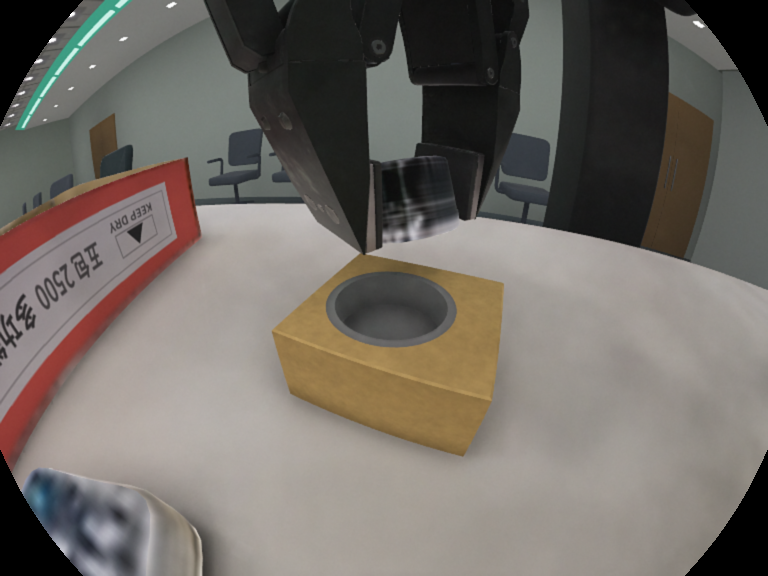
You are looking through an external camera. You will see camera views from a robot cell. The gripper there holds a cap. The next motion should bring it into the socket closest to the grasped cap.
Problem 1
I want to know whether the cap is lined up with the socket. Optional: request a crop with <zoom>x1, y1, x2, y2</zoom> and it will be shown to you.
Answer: <zoom>290, 130, 540, 380</zoom>
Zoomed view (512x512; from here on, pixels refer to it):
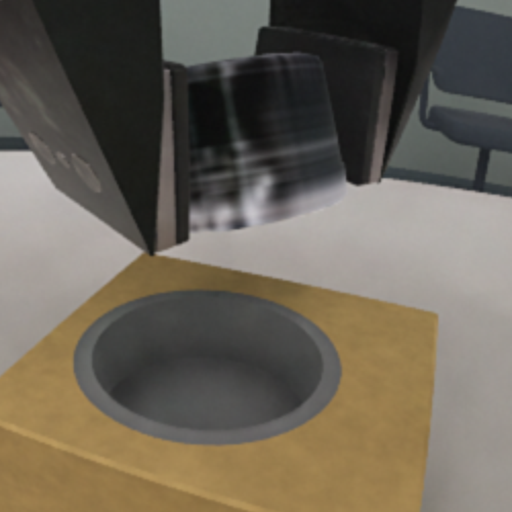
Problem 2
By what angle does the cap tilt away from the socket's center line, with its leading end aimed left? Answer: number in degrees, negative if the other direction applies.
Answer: -12.4
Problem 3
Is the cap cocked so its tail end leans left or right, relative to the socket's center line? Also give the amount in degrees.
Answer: 12.4° left
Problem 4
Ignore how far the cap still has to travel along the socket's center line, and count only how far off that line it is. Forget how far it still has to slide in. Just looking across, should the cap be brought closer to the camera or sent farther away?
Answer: closer
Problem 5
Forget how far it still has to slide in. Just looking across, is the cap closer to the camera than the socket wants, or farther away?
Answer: farther away
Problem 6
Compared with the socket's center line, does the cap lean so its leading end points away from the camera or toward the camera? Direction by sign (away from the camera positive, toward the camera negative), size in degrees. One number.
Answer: -10.6
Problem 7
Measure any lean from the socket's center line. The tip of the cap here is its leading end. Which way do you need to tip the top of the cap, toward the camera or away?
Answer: toward
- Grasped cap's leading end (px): (238,208)
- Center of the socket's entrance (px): (207,353)
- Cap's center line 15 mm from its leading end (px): (220,106)
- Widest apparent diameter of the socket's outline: 231 px
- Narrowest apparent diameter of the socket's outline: 133 px
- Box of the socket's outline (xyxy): [91, 297, 322, 429]
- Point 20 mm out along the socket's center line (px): (212,221)
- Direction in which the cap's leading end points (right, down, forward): [0.18, 0.93, 0.33]
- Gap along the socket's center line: 17.8 mm
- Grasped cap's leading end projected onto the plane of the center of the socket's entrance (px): (231,314)
